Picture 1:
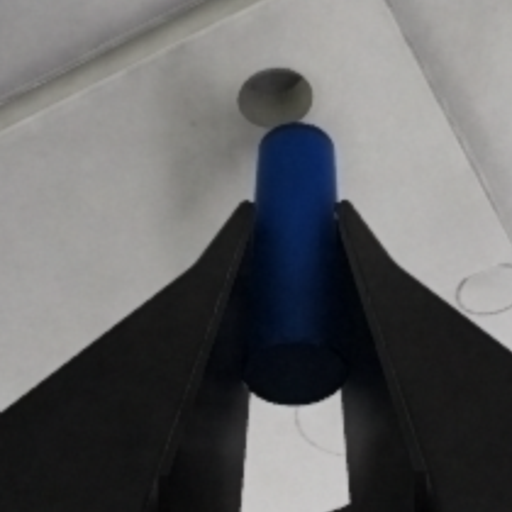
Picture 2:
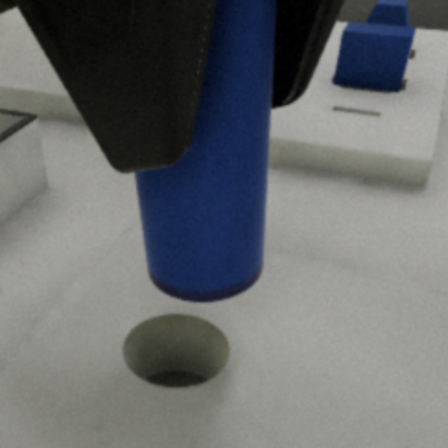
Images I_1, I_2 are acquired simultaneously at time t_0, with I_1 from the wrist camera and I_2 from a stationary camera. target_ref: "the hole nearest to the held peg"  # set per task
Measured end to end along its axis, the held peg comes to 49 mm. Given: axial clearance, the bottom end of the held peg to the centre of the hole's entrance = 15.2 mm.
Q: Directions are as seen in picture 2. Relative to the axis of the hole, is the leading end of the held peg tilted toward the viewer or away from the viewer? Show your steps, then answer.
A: If it were straight, the held peg would be seen about 55° from end-on
It's seen about 52° from end-on
Its rear end leans 55 - 52 = 3° toward the viewer, so its leading end points away from the viewer
Answer: away

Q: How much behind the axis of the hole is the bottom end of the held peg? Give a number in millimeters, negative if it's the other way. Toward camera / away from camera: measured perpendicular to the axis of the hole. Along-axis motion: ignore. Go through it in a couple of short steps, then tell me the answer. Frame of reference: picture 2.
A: Picture 2: leading end at (205, 266), hole at (176, 347)
Picture 1: leading end at (296, 151), hole at (275, 99)
Let g be the gap along the axis, d the offset away from picture 2's camera, and s the offset to the right in picture 2
s ≈ 4.0 mm
In picture 2 it looks 11.4 mm out along the axis: 0.73 g + 0.68 d - 0.02 s = 11.4
In picture 1 it looks 11.2 mm out along the axis: 0.6 g - 0.55 d + 0.59 s = 11.2
Solving: g = 15.2 mm, d = 0.5 mm
Answer: 0.5

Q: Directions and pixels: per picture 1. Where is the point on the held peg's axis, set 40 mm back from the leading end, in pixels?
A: (296, 319)

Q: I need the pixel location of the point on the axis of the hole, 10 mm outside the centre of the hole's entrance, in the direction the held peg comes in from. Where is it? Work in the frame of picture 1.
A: (278, 127)

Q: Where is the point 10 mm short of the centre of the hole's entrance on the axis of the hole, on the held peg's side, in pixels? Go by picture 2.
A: (176, 297)

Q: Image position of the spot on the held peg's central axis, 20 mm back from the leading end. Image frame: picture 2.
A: (199, 128)

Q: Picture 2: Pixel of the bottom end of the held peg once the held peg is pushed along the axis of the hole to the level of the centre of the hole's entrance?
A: (201, 346)

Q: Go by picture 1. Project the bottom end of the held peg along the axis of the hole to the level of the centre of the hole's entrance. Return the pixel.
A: (290, 107)
